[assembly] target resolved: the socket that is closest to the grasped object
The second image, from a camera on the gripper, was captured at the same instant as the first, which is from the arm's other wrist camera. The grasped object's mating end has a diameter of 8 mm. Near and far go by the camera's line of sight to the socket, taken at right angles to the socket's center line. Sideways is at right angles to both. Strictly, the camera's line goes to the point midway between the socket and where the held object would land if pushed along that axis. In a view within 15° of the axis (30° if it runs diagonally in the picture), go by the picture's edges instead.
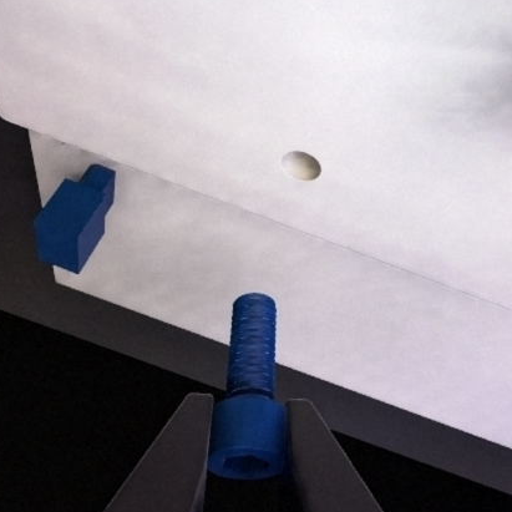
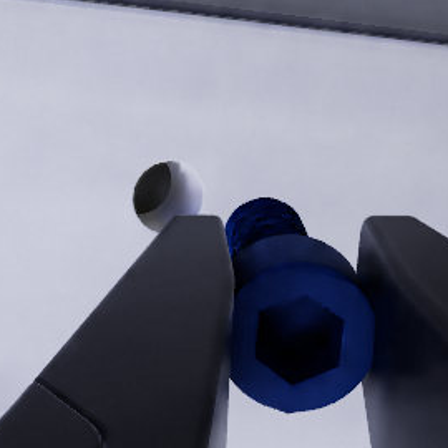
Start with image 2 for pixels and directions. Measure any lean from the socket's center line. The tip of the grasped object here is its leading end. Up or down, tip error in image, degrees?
Up 12.2°

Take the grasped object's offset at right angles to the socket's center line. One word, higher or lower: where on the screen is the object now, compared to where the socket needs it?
higher

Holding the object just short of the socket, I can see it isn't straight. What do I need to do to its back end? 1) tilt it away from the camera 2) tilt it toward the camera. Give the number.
1

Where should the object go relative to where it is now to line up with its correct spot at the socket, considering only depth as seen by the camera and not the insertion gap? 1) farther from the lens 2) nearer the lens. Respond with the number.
1

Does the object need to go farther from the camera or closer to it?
Farther from the camera, by 1.4 mm.

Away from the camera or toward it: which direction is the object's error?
Toward the camera.
